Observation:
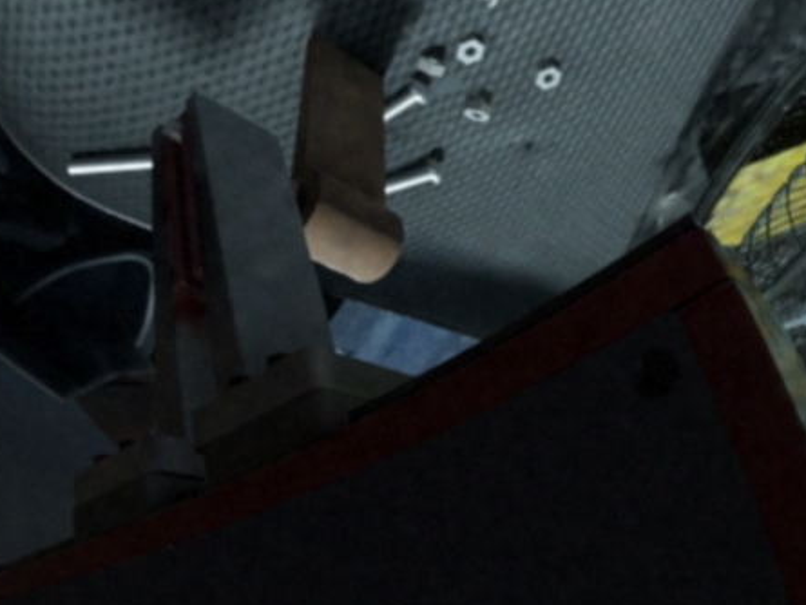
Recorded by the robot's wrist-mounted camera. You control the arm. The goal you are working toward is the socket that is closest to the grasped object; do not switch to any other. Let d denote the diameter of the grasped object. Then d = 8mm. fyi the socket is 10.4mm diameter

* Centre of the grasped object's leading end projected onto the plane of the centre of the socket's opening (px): (291, 198)
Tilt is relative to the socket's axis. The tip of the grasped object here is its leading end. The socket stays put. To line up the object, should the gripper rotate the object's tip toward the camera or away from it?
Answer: Rotate the tip 3.8° toward the camera.
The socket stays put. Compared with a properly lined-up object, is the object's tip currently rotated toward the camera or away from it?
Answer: The tip is rotated 3.8° away from the camera.
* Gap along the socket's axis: 0.6 mm
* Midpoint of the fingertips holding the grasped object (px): (216, 137)
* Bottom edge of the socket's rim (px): (283, 224)
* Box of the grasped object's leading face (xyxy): [278, 182, 301, 213]
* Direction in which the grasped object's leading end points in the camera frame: [0.73, 0.45, 0.51]
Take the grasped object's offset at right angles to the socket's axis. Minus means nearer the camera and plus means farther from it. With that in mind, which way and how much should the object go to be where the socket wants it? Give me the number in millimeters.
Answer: -1.8 mm
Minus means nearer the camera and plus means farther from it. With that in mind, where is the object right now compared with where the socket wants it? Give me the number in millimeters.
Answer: +1.8 mm
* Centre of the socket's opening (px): (293, 204)
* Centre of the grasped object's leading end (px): (289, 197)
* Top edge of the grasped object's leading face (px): (298, 182)
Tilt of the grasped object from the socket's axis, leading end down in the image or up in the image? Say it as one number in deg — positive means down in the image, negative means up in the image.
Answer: 3.3
